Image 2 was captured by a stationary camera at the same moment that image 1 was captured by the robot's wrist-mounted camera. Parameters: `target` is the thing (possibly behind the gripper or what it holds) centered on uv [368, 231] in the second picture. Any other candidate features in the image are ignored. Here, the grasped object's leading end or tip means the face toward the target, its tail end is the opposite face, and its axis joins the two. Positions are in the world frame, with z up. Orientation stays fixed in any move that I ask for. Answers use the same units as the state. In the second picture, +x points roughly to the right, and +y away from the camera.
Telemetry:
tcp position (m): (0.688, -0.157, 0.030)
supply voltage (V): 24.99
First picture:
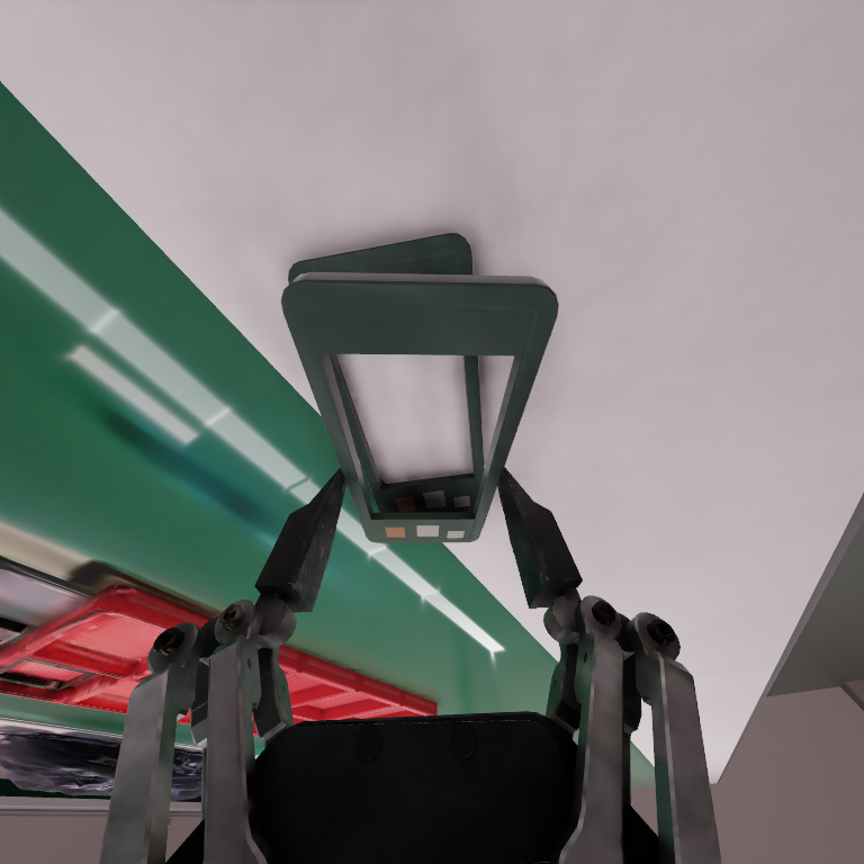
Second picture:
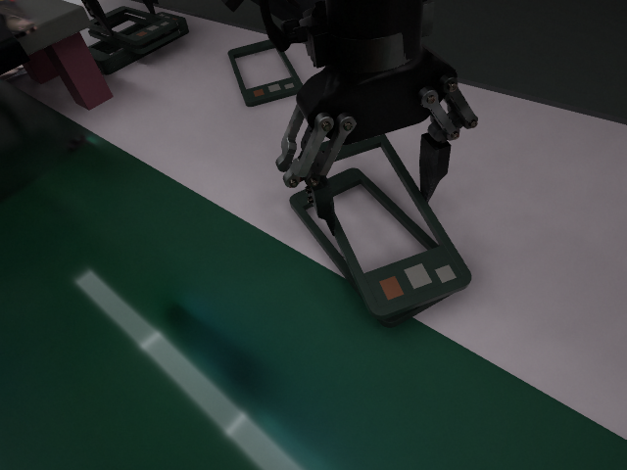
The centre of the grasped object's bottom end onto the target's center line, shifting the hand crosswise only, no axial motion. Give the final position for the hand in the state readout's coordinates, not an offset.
(0.681, -0.153, 0.030)

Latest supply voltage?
24.99 V
